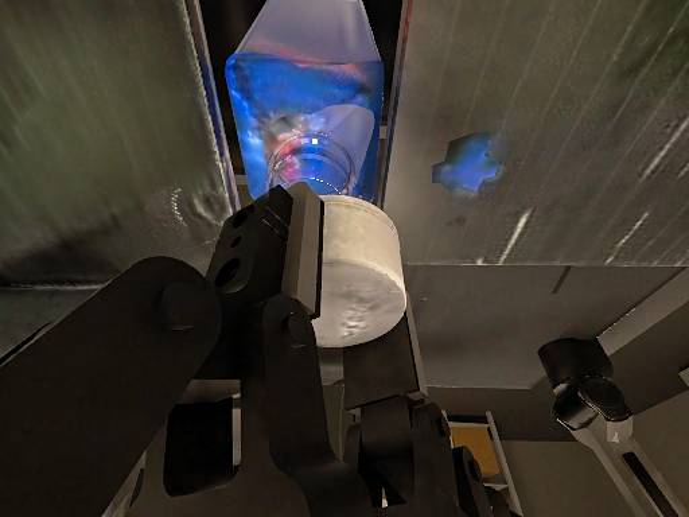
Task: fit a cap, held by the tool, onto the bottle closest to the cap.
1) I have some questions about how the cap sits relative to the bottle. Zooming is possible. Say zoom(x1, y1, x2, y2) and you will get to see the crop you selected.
zoom(260, 70, 560, 370)
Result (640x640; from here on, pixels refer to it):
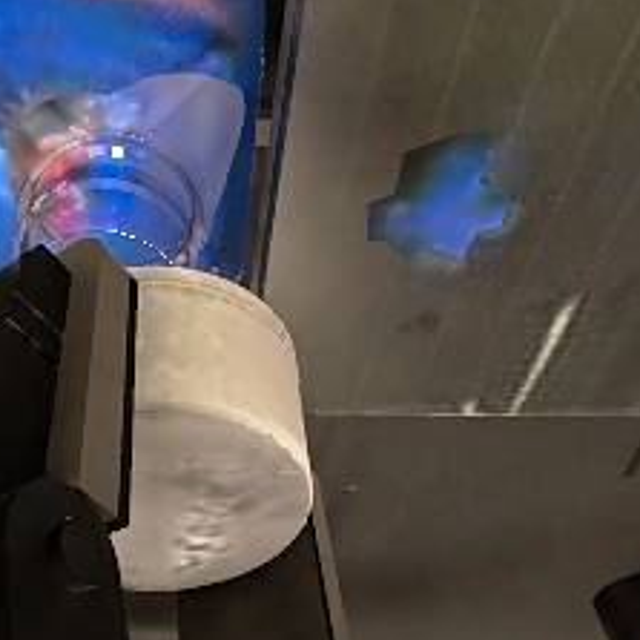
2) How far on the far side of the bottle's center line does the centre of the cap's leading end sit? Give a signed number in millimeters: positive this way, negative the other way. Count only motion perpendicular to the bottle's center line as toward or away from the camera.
-13
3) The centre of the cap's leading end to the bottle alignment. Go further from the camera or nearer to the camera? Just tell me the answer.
further
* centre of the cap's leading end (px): (154, 380)
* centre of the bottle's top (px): (103, 305)
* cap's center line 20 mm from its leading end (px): (155, 493)
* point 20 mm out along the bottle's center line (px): (99, 381)
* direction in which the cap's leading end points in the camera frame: [-0.03, -0.73, 0.68]
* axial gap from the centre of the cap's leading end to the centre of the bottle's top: 32 mm
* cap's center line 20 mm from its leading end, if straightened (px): (155, 492)
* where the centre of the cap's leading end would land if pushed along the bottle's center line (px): (152, 250)
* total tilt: 1 degree
